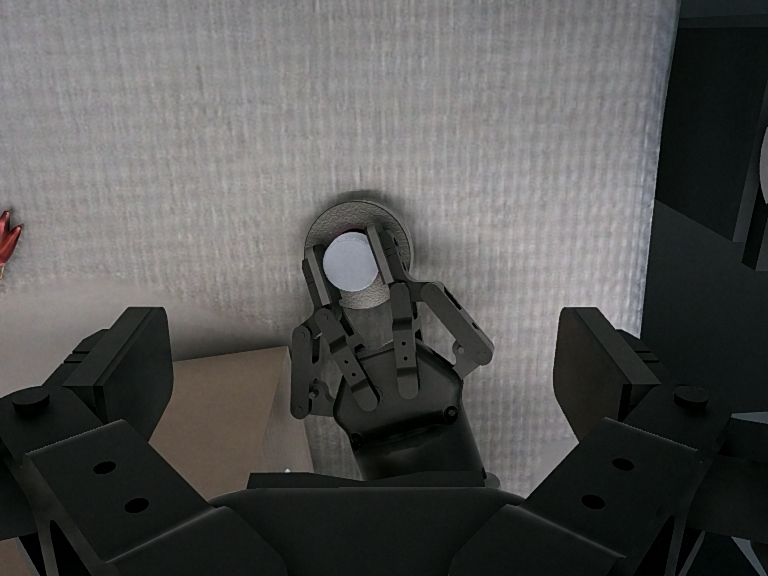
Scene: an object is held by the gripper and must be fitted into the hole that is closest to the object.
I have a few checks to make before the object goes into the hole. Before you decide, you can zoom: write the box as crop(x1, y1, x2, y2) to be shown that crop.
crop(280, 200, 400, 320)
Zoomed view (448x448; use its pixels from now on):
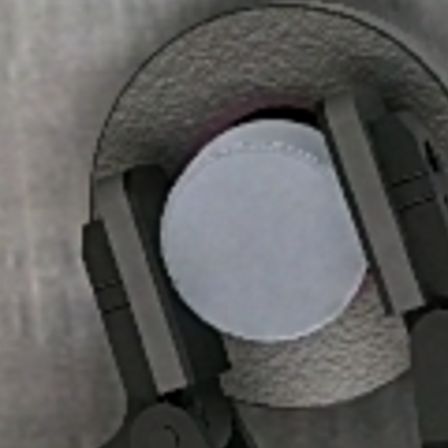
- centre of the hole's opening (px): (284, 209)
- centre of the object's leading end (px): (279, 216)
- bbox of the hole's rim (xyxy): [184, 106, 386, 311]
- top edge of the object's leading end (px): (275, 117)
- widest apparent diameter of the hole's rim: 209 px
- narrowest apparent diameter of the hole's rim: 199 px
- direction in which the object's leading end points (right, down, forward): [0.13, -0.33, 0.93]
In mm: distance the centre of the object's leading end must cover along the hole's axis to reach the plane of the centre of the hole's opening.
Can't tell exactly when looking along the axis: roughly 0 to 15 mm. A side view would help.
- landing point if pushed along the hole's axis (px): (283, 214)
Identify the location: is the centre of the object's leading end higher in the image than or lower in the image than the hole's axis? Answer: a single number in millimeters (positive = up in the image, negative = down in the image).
-1
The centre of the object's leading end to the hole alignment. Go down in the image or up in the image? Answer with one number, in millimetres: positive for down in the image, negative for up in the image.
-1
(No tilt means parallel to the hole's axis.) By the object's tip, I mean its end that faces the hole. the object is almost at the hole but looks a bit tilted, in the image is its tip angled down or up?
its tip is angled up.
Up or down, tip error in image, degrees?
Up 10°
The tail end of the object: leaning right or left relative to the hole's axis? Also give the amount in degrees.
right, 3°
